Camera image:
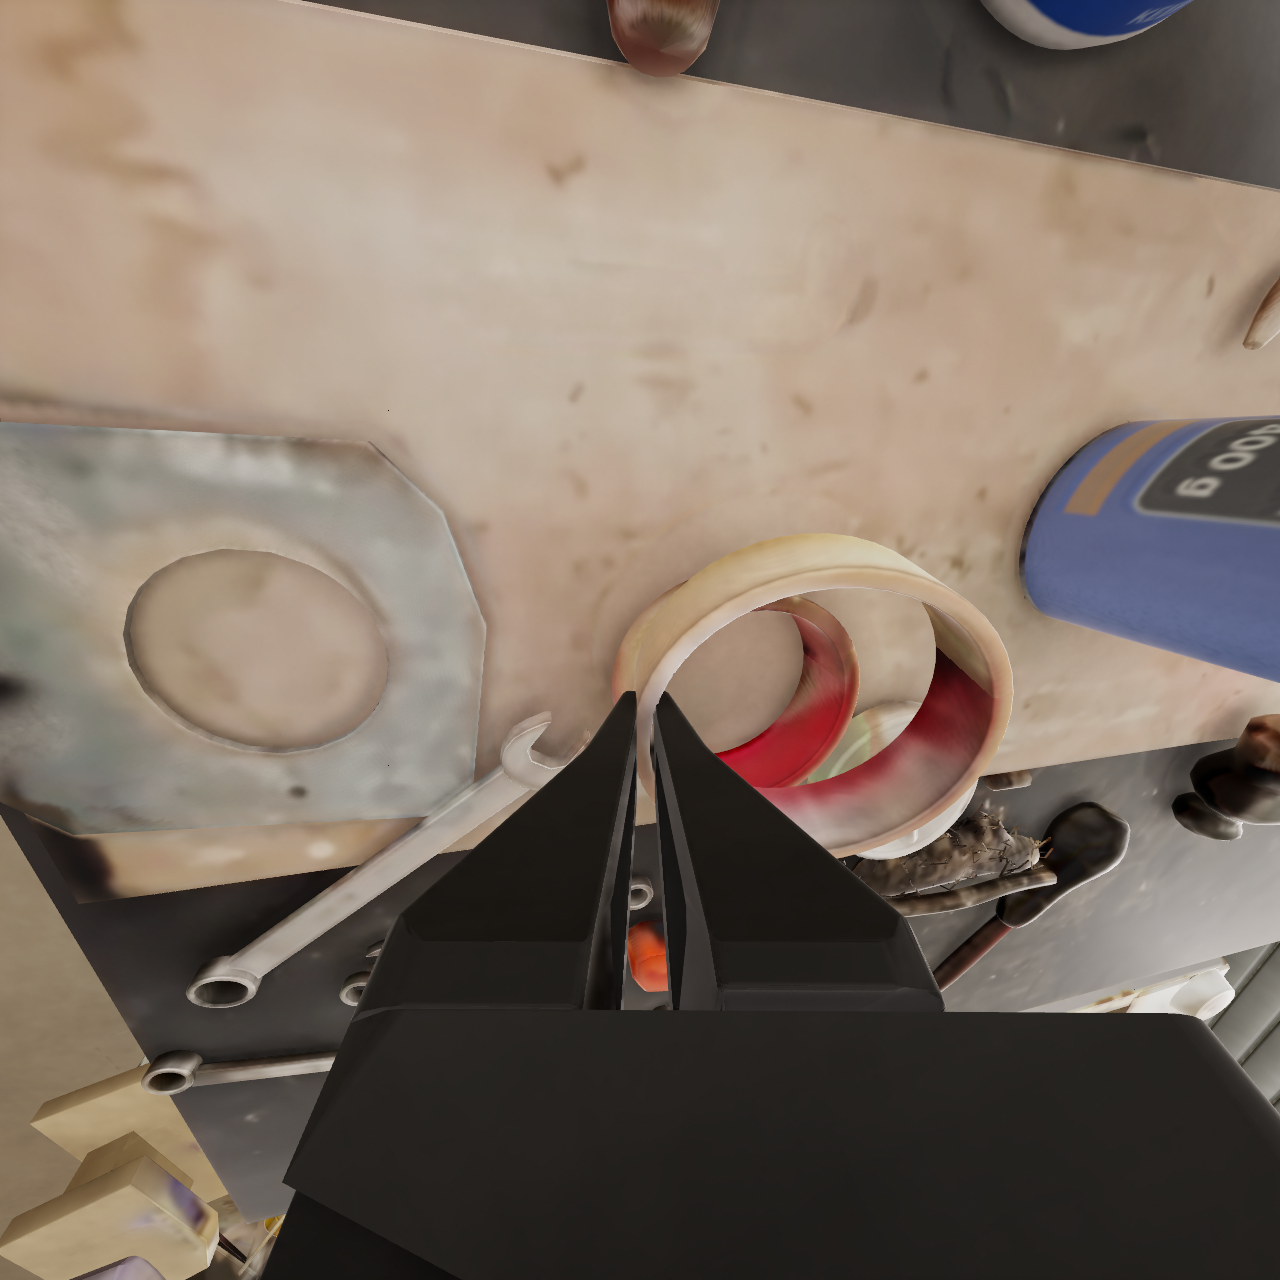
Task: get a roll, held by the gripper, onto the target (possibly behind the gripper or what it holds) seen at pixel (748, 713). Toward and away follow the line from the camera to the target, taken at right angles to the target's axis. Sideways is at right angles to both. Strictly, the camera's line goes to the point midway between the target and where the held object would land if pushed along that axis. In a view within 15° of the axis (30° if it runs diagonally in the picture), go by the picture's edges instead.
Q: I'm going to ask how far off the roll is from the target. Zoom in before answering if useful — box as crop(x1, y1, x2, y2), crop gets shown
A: crop(470, 340, 1130, 1000)
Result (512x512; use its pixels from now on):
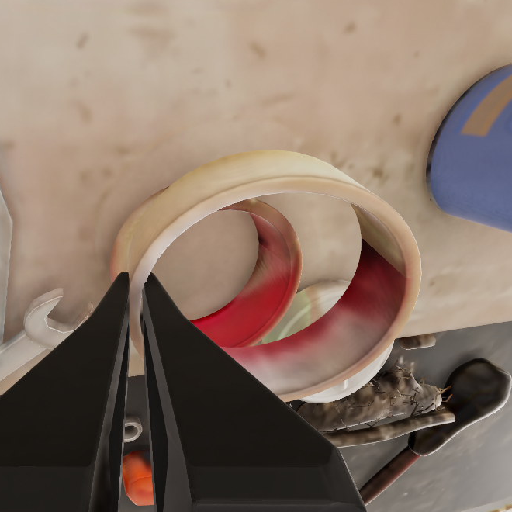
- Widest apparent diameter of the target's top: 196 px
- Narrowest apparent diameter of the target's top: 154 px
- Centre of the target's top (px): (216, 289)

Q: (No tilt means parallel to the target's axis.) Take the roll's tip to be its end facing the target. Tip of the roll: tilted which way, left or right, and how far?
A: 14° to the right

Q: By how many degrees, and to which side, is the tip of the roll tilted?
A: 14° to the right
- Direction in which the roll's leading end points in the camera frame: [0.01, -0.48, 0.88]
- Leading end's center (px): (247, 268)
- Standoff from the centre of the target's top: 16.2 mm
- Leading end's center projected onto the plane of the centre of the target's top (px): (226, 248)

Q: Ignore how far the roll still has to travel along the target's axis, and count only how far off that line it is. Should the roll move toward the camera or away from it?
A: away
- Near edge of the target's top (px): (155, 227)
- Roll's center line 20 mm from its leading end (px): (265, 305)
